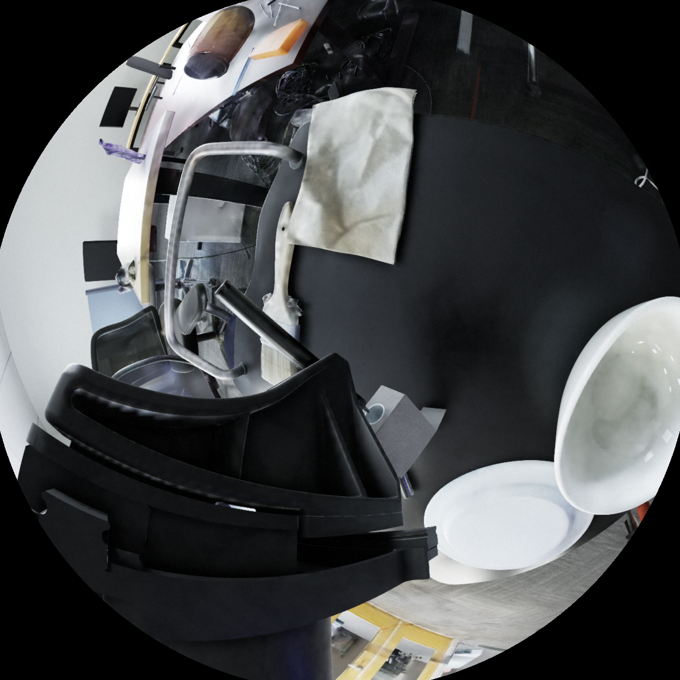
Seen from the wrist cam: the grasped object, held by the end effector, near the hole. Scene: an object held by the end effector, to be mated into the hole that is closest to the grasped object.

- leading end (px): (369, 411)
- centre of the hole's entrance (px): (374, 413)
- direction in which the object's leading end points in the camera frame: [0.63, 0.61, 0.47]

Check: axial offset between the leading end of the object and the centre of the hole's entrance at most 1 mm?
yes
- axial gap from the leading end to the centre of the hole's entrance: 0 mm
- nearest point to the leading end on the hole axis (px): (373, 413)
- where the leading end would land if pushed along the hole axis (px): (369, 412)
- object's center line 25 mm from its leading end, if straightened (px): (343, 388)

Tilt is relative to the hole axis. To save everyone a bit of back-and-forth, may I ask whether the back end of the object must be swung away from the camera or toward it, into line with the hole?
Away

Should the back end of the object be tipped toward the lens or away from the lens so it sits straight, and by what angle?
Away from the lens, 4°

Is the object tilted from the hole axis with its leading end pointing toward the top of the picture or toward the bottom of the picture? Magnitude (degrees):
3° up

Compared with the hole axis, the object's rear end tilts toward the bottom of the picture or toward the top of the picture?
down

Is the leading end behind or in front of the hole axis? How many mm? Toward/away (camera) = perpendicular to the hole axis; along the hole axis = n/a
4 mm behind

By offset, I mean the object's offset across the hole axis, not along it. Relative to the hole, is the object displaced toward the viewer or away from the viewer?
Away from the viewer
